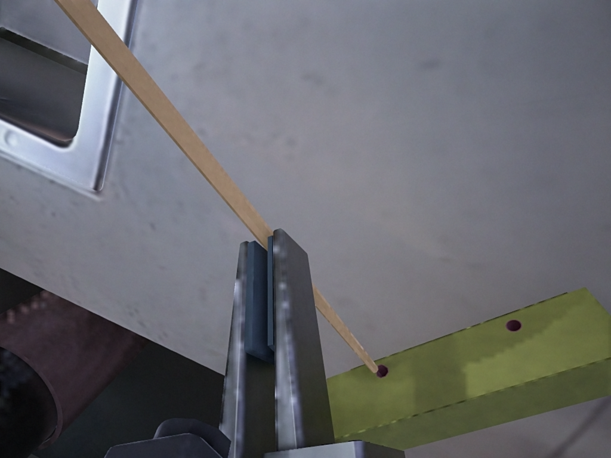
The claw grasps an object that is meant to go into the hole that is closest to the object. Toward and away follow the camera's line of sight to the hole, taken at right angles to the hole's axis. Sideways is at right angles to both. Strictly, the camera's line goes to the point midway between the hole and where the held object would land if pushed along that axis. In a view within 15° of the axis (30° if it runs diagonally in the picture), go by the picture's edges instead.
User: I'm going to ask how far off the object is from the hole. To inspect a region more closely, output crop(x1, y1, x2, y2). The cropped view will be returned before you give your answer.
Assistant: crop(310, 330, 410, 430)
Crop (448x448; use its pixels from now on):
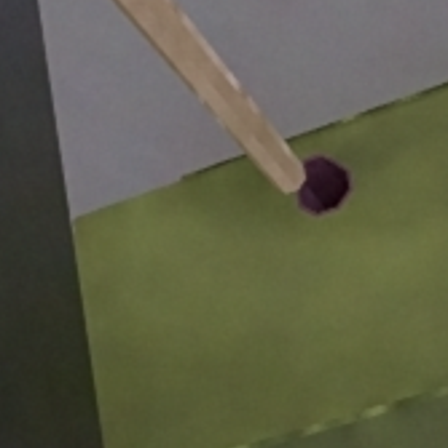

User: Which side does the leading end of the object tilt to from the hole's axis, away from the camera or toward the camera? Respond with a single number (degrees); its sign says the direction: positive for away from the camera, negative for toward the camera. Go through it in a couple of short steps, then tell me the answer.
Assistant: If it were straight, the object would be seen about 41° from end-on
It's seen about 32° from end-on
Its rear end leans 41 - 32 = 9° toward the camera, so its leading end points away from the camera
Final answer: +9

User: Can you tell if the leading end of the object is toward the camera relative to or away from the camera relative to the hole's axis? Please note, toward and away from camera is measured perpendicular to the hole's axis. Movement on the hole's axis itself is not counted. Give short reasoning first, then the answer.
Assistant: Leading end at (288, 173), hole at (323, 183)
Gap along the axis ≈ 6.4 mm
Pushed straight in, it lands at (310, 200)
Its miss has a component of 4.7 px toward the camera
Scale that way ≈ 6.3 px/mm
Offset = 4.7 / 6.3 = 0.7 mm
Final answer: toward

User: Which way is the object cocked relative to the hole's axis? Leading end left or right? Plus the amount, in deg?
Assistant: 0°

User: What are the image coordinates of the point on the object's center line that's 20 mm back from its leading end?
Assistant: (229, 100)

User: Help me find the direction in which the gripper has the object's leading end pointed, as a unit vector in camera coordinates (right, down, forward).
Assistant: [0.47, 0.67, 0.58]

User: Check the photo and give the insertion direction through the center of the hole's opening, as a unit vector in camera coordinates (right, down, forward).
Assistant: [0.53, 0.72, 0.44]
